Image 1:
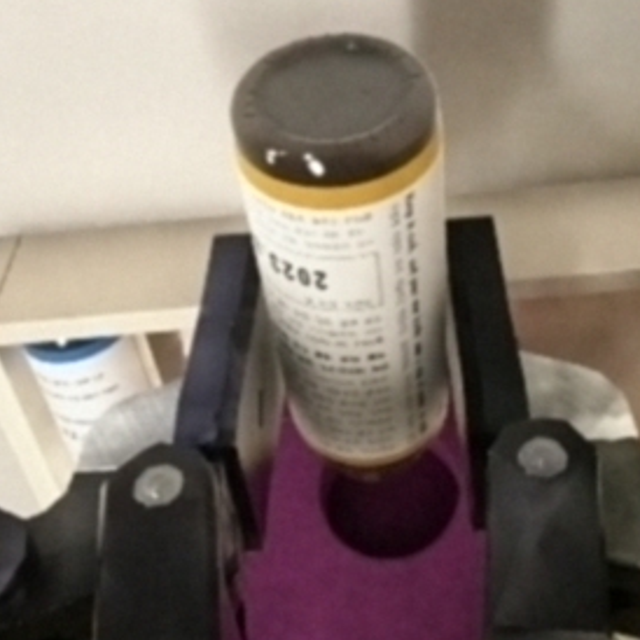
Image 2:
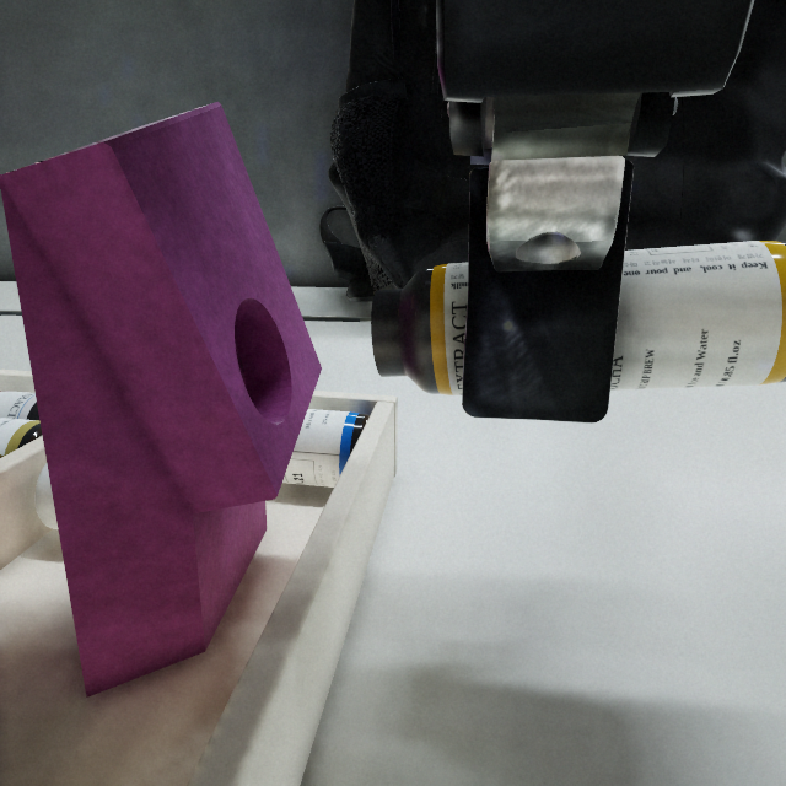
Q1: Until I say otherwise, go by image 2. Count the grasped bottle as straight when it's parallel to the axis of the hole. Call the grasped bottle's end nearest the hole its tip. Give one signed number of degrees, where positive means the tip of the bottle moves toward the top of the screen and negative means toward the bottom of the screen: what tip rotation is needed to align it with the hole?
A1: -9

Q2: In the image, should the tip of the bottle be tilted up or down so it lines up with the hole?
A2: down

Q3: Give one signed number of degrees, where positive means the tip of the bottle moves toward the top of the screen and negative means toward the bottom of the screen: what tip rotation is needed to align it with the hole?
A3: -9
